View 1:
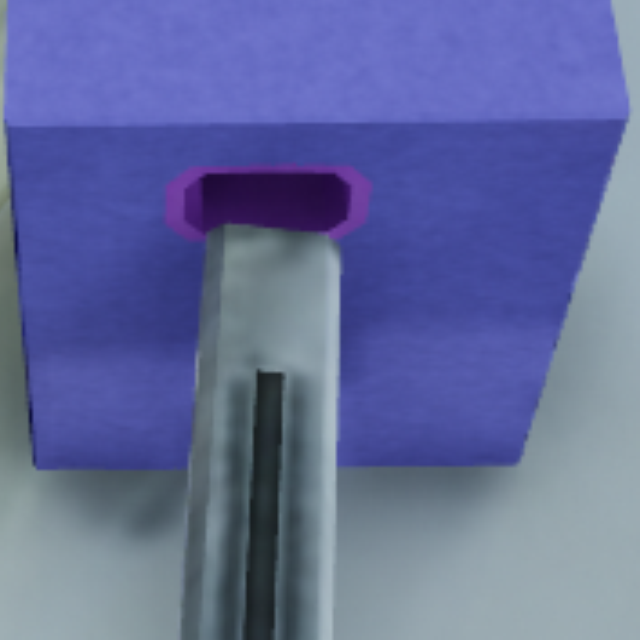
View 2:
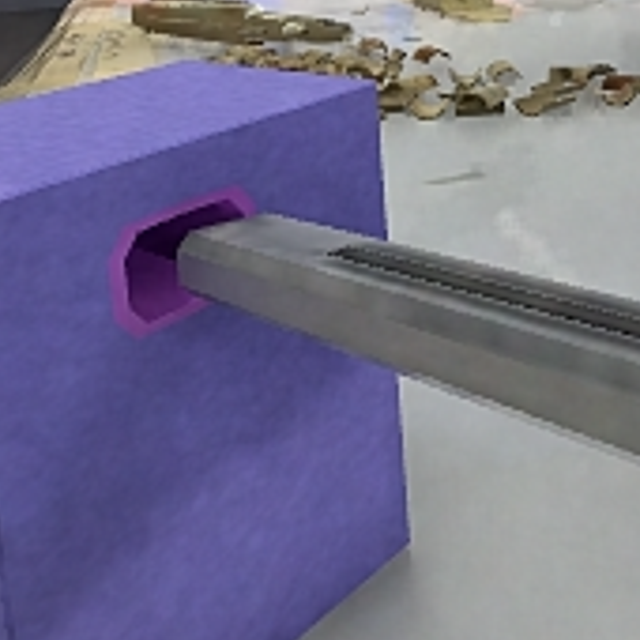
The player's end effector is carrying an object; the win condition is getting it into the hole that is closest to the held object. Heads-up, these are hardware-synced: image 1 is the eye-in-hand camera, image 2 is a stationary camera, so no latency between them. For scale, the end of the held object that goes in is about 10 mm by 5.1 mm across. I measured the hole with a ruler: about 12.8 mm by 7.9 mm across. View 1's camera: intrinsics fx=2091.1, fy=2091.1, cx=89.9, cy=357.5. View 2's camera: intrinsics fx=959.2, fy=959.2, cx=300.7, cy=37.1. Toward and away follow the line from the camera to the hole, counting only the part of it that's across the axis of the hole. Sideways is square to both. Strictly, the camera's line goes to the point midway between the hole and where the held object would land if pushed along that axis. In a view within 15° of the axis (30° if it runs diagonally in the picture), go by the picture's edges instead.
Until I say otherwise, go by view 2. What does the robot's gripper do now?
Tilt the object's tail end 6 degrees away from the viewer, pivoting on its leading end. Twist it 5 degrees anticlockwise, as seen from its tail end. Shift the object 1 mm toward the bottom of the picture. Then push it straight in.
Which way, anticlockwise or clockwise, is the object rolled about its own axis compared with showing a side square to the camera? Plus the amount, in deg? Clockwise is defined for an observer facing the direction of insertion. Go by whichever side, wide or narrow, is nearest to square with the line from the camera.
Anticlockwise, 26 degrees
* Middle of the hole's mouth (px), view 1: [267, 203]
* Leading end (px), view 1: [272, 249]
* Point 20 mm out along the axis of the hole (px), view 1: [279, 426]
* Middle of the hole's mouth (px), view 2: [189, 257]
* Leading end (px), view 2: [230, 252]
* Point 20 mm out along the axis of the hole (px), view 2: [369, 318]
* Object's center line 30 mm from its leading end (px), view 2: [542, 347]
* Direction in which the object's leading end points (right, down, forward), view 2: [-0.64, -0.01, 0.77]
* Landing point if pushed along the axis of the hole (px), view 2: [187, 239]
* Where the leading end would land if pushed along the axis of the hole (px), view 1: [268, 190]
